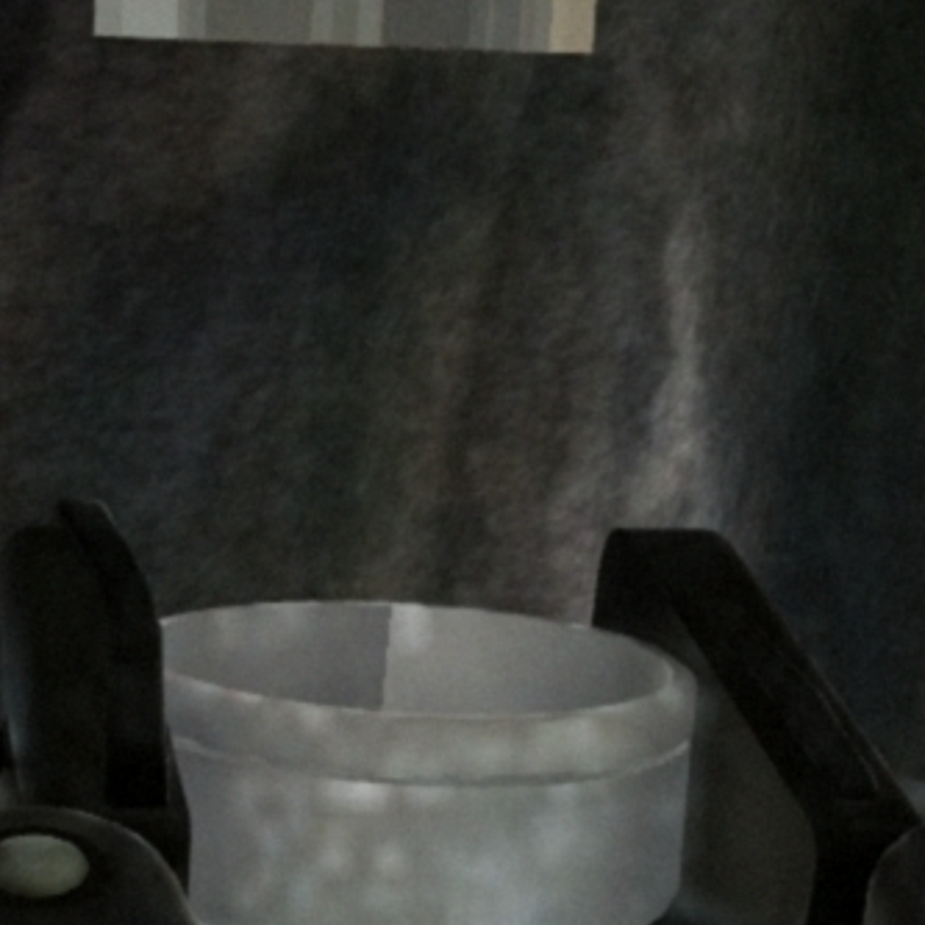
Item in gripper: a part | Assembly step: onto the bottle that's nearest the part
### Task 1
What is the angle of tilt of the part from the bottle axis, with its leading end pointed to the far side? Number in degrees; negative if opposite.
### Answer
-1
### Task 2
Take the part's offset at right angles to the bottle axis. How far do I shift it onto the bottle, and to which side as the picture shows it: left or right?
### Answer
4.6 mm to the left
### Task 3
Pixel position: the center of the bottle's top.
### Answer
[345, 45]
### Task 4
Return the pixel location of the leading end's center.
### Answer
[405, 654]
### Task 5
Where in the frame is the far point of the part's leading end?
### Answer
[405, 601]
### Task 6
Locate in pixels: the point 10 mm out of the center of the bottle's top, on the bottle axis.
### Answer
[333, 259]
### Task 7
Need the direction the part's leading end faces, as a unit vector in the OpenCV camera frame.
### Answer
[0.03, -0.98, -0.21]
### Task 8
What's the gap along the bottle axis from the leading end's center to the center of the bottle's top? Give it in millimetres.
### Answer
29.8 mm
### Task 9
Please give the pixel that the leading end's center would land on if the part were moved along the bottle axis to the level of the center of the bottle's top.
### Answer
[442, 48]
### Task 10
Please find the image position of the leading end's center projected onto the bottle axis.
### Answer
[311, 665]
